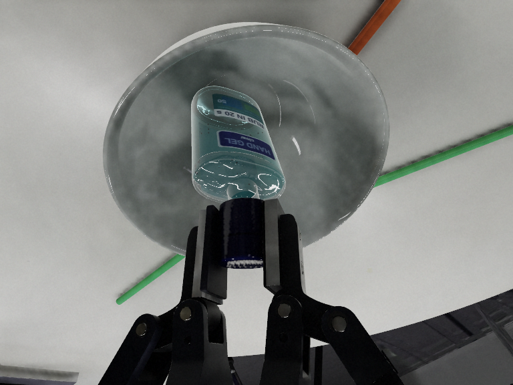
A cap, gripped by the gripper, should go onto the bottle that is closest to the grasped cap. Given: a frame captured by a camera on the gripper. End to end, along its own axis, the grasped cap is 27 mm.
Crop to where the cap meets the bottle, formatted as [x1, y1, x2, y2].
[180, 150, 320, 290]
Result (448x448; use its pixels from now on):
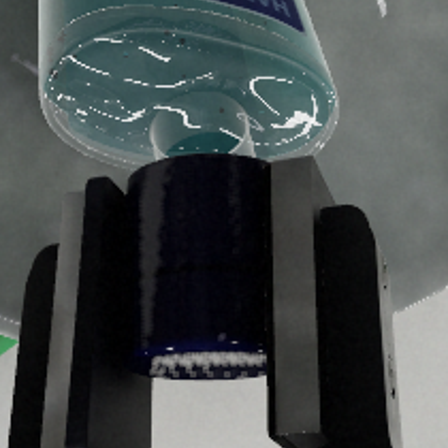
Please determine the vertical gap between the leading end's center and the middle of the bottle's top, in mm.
14.4 mm
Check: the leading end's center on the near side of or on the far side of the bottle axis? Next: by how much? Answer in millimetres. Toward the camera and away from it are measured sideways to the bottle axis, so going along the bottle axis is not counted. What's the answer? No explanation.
near side, 2.4 mm
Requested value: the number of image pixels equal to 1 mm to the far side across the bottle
4.7
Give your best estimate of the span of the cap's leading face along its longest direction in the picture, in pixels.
164 px
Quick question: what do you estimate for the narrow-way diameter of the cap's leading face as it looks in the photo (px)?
57 px
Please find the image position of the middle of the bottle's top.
(198, 129)
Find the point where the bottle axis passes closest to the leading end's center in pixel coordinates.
(210, 194)
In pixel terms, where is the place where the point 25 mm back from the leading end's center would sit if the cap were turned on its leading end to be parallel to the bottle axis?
(235, 321)
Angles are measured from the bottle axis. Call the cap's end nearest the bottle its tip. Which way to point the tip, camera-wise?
Away from the camera.
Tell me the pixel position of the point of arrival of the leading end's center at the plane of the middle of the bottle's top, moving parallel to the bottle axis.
(197, 117)
